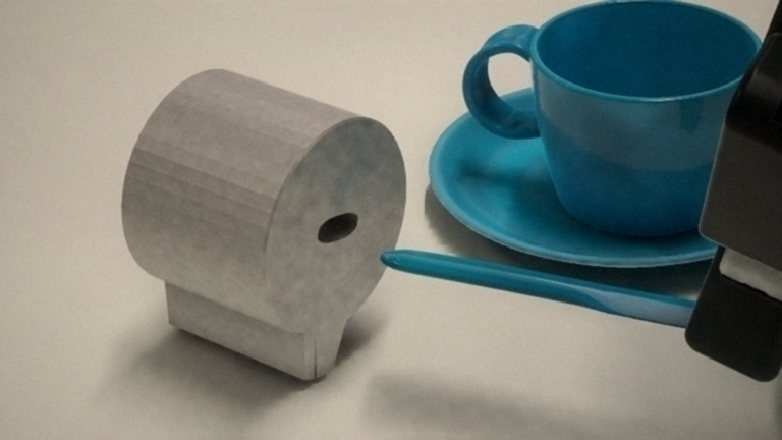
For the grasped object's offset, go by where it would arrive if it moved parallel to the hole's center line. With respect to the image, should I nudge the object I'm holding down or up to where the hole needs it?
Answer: up
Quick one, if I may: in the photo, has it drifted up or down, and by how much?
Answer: Down, 2.4 mm
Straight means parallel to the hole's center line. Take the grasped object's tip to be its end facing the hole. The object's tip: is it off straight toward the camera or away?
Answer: Toward, by 9°.
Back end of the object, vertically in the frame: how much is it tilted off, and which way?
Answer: 9°, up
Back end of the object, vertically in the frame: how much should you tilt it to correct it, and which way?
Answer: 9°, down
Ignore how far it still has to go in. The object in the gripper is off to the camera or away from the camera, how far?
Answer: Away from the camera, 2.9 mm.
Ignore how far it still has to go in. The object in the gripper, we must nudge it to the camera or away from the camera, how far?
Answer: To the camera, 2.9 mm.
